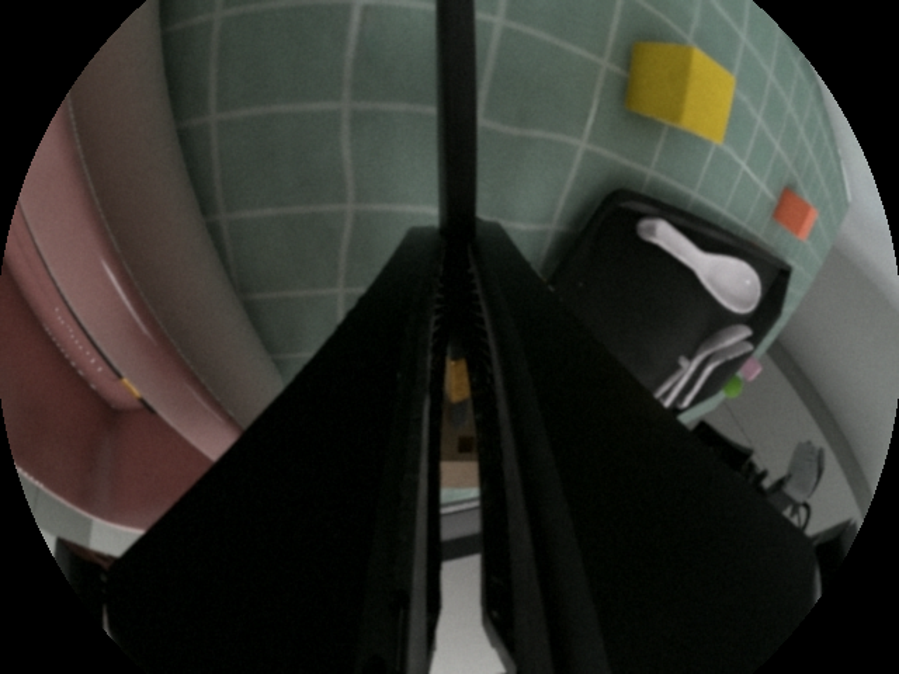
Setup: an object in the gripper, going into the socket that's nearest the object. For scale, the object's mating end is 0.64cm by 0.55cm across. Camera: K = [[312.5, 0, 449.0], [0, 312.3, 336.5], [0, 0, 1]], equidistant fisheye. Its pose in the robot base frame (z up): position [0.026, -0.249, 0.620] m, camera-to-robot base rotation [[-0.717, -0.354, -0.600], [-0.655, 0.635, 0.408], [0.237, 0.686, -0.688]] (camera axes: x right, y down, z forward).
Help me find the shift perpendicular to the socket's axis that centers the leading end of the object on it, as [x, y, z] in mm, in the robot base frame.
[-2.7, -2.5, 1.2]

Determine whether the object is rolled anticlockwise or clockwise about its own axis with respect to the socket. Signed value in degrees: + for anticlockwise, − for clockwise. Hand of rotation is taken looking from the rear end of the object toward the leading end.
22.3

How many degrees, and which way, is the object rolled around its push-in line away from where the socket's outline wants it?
22.3° counterclockwise.

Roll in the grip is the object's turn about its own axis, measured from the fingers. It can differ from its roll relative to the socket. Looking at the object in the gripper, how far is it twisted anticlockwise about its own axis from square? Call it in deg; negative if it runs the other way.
21.2

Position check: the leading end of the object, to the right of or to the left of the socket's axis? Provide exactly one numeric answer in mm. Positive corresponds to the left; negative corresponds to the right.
3.8

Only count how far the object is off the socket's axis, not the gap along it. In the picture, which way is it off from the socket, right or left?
left

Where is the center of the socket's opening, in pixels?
(466, 444)

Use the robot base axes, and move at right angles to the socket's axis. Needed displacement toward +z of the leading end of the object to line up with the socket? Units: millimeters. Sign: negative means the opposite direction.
1.2

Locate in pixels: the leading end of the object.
(456, 420)

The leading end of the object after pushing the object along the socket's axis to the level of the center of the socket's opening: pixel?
(456, 444)

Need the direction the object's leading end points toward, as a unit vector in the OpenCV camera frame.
[0.01, 0.69, 0.73]

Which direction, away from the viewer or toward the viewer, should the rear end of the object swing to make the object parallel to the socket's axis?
Away

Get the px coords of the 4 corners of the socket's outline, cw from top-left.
(457, 435), (474, 435), (475, 453), (457, 453)

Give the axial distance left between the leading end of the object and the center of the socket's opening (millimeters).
18.5 mm
